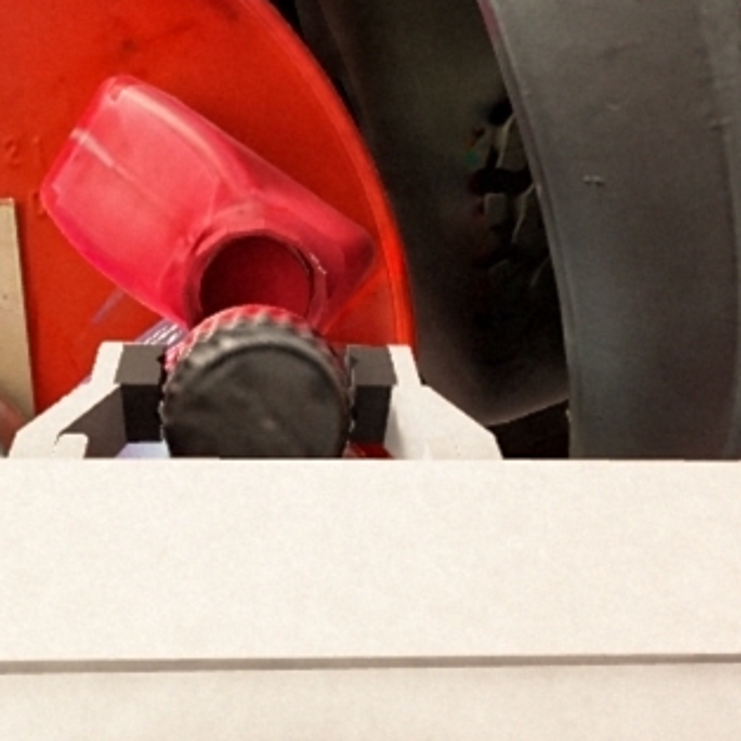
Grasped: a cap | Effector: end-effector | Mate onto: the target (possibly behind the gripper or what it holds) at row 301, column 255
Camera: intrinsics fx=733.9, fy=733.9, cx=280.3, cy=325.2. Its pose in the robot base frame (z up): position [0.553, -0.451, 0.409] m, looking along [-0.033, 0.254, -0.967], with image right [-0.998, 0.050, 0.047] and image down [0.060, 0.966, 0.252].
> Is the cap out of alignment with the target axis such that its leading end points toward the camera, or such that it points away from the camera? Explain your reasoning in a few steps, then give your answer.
If it were straight, the cap would be seen about 20° from end-on
It's seen about 12° from end-on
Its rear end leans 20 - 12 = 8° toward the camera, so its leading end points away from the camera
So: away

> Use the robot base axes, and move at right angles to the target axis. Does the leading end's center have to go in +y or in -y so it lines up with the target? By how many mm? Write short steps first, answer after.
Move right ≈ 1.0 mm, along [-1.00, 0.01, 0.00]
Move away from the camera ≈ -20.3 mm, along [0.01, 1.00, 0.00]
y: 1.0 × 0.01 + -20.3 × 1.0 = -20.3 mm
So: -y, 20.3 mm

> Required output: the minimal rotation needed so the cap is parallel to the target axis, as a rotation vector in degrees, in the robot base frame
[-8, 0, 0]

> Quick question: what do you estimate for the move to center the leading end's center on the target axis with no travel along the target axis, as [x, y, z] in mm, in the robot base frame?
[-1.2, -20.3, 0.0]

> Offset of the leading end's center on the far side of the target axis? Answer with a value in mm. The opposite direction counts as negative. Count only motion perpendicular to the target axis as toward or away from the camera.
20.3

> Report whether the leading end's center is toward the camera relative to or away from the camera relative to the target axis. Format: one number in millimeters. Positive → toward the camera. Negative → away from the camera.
-20.3

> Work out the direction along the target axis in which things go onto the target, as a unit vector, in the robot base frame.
[0.00, 0.00, -1.00]

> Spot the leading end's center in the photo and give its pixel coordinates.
(256, 394)

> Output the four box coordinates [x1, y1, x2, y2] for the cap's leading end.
[166, 306, 344, 480]

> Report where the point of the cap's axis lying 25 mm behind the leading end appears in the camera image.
(257, 419)

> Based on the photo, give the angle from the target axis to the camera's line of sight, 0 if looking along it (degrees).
13°

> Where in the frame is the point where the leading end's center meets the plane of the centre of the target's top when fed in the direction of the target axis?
(255, 375)

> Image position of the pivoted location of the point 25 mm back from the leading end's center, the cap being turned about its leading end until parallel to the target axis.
(257, 434)
